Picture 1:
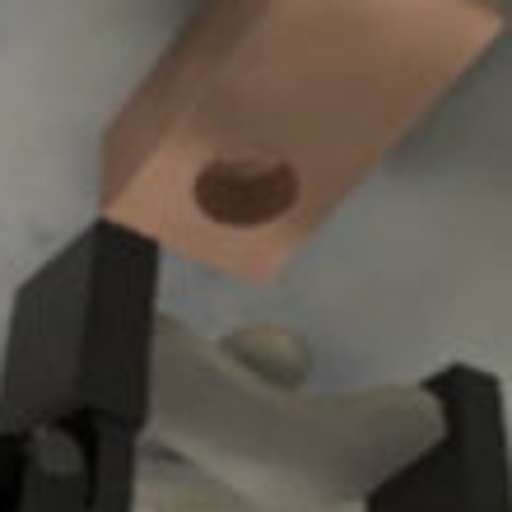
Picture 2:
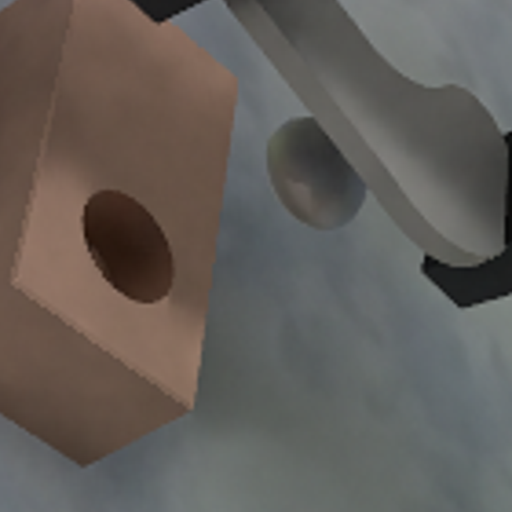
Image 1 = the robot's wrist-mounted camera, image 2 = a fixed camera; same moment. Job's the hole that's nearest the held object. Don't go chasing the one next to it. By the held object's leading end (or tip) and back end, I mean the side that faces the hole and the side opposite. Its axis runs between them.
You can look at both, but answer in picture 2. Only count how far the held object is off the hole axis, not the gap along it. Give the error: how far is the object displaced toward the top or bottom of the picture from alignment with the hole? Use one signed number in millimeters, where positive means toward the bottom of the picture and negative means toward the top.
+3.5 mm
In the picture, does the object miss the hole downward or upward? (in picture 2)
It misses downward in the picture.
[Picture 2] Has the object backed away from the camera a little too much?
No
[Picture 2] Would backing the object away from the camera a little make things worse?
No
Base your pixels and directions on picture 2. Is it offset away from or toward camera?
Toward
